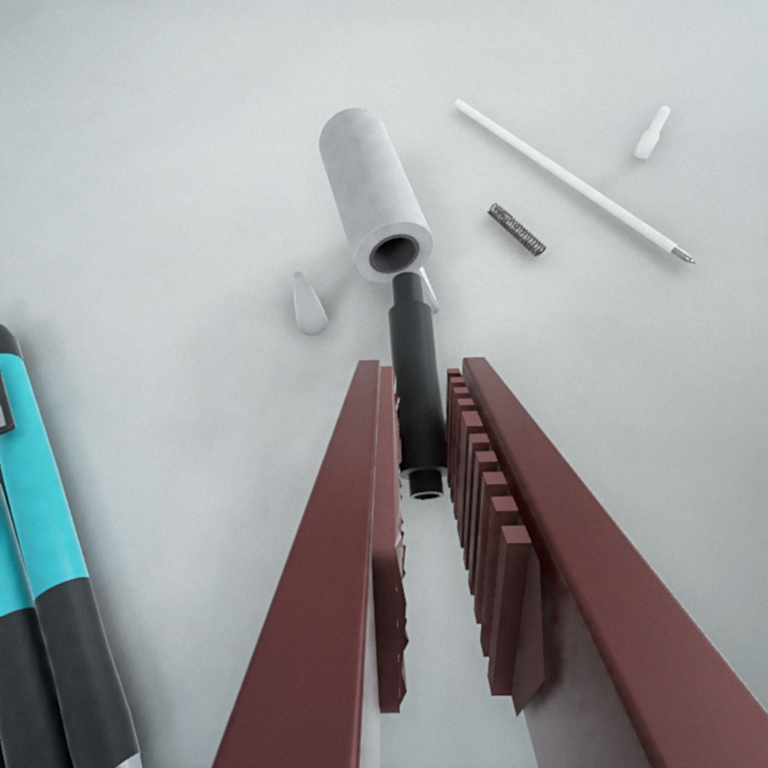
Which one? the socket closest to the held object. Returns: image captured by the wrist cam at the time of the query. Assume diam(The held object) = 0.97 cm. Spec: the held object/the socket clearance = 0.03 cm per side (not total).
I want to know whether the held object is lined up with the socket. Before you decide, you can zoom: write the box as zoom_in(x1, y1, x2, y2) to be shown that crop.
zoom_in(270, 160, 520, 410)
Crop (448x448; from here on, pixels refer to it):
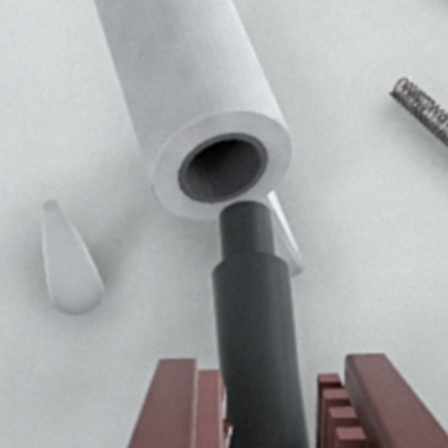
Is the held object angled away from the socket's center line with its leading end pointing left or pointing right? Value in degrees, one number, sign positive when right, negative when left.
12
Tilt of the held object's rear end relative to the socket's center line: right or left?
left
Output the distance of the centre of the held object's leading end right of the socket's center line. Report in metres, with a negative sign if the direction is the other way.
0.0004
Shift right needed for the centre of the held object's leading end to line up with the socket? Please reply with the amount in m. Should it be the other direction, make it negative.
-0.0004
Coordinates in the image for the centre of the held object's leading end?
[245, 219]
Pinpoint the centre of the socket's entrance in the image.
[223, 169]
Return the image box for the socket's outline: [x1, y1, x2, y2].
[184, 138, 261, 198]
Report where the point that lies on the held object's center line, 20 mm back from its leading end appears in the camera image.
[257, 355]
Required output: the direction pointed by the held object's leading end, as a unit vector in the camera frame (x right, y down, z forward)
[-0.05, -0.89, 0.46]
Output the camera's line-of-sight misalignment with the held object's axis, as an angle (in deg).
50
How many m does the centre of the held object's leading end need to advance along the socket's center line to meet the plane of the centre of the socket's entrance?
0.0084 m
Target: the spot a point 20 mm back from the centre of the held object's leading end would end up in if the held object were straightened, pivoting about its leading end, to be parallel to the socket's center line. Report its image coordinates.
[294, 350]
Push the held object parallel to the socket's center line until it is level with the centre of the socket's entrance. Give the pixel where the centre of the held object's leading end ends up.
[226, 171]
